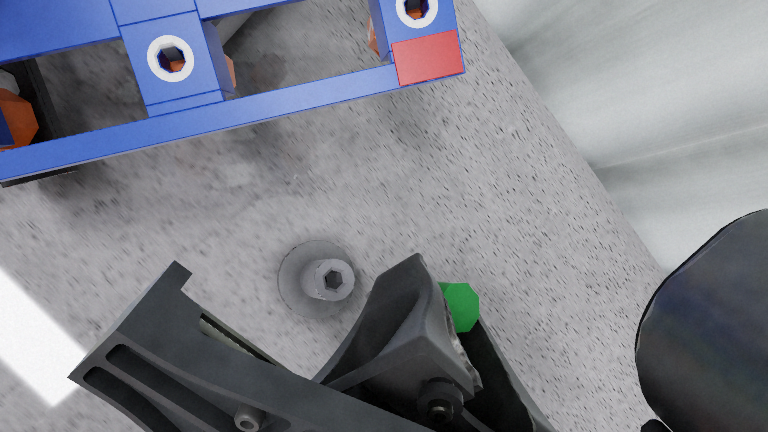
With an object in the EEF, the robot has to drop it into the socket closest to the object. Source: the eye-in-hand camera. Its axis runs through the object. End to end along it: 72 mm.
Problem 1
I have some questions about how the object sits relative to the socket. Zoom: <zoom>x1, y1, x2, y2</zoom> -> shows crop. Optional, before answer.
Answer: <zoom>310, 240, 410, 340</zoom>
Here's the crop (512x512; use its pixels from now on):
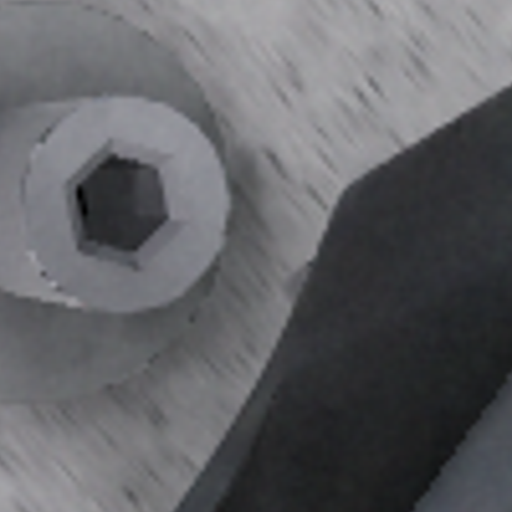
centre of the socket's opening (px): (126, 204)
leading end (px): (297, 288)
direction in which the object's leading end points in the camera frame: [-0.45, 0.11, 0.89]

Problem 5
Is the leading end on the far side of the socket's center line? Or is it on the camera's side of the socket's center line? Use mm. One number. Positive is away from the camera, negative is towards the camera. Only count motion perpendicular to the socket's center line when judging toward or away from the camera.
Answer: 9.5

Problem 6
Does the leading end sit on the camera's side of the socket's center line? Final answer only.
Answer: no

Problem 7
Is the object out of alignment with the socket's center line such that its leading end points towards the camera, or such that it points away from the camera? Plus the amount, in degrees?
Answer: Hard to tell from this view: somewhere between 14° towards and 47° away. I'd look again from closer, or from another side.
